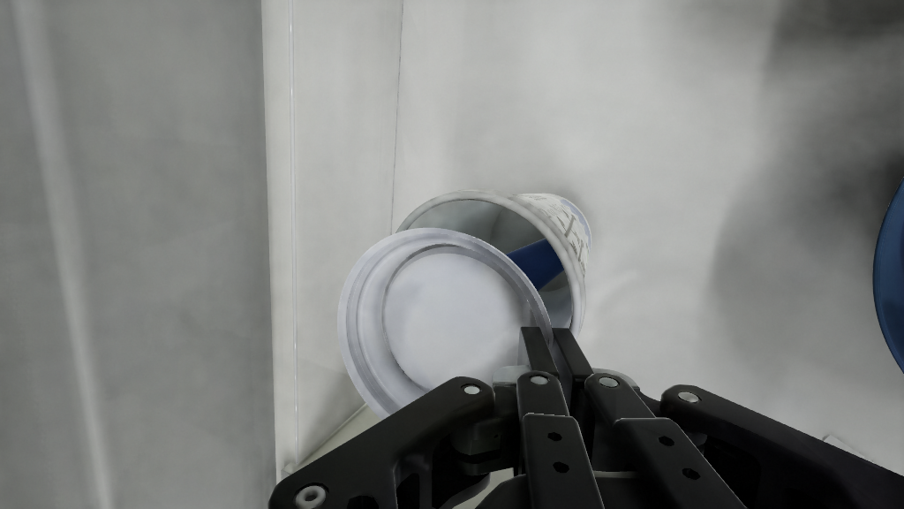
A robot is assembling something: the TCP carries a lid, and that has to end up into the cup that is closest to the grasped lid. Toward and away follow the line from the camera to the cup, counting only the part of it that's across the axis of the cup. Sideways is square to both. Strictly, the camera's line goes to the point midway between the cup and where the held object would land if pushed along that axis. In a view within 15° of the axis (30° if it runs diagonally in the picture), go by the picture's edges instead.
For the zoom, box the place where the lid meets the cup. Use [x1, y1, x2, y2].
[270, 69, 710, 509]
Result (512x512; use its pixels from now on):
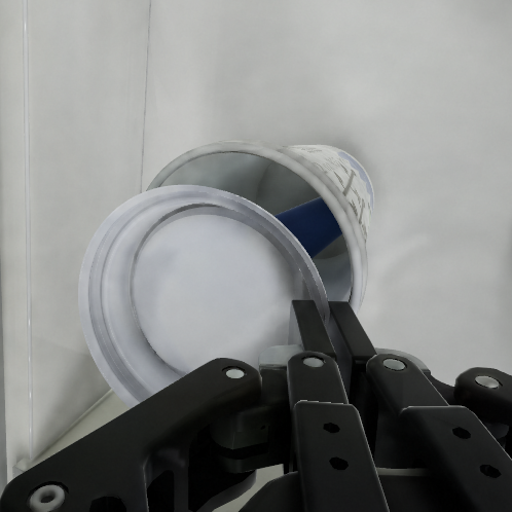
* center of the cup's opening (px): [235, 265]
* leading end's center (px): [215, 300]
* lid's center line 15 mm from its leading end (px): [199, 315]
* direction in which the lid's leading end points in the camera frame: [0.38, -0.19, 0.91]
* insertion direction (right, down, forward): [0.43, -0.23, 0.87]
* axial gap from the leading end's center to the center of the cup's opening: 5.2 mm
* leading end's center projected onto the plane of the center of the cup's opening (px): [221, 295]
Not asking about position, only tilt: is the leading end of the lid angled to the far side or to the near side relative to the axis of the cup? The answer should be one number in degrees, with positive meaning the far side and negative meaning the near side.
4
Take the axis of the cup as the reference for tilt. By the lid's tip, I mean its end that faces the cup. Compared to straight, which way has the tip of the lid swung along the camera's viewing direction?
Away from the camera
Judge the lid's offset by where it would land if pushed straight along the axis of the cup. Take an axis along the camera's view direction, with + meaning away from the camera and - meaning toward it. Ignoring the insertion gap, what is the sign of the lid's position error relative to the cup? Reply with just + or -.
+
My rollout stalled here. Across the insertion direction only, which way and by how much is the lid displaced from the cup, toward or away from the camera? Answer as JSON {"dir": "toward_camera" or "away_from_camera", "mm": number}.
{"dir": "away_from_camera", "mm": 13.0}
